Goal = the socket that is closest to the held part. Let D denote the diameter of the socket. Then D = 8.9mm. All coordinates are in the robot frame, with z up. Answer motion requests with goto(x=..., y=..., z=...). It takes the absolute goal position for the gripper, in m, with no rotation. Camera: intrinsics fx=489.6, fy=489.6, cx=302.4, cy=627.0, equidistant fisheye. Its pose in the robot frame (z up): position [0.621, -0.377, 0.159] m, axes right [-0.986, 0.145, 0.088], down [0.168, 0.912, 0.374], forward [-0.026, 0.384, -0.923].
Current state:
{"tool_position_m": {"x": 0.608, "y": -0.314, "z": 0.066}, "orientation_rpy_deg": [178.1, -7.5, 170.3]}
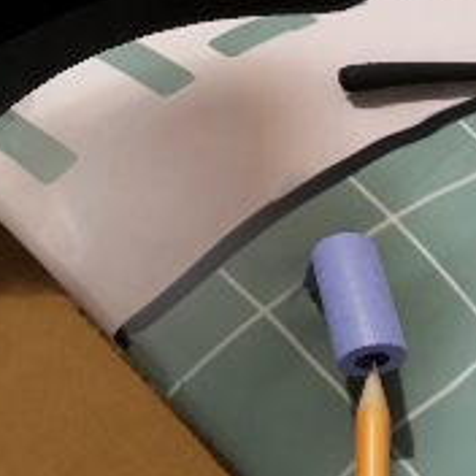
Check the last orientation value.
[178.1, -7.5, 170.3]
